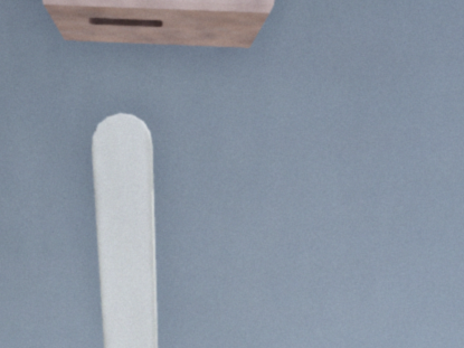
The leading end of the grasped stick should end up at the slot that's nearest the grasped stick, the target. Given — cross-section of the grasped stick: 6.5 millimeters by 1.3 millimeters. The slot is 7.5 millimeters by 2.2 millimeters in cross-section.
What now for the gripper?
Tilt the grasped stick's tail end 5.4° left, pivoting on its leading end. Twist it 8.8° clockwise, as seen from its tail end. Then slide it straight in.
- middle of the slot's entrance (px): [125, 22]
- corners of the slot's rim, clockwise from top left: [86, 17], [162, 20], [162, 27], [89, 24]
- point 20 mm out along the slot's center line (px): [116, 233]
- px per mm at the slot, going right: 10.0
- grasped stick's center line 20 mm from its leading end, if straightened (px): [112, 306]
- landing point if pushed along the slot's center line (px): [124, 21]
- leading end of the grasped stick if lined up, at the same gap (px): [121, 114]
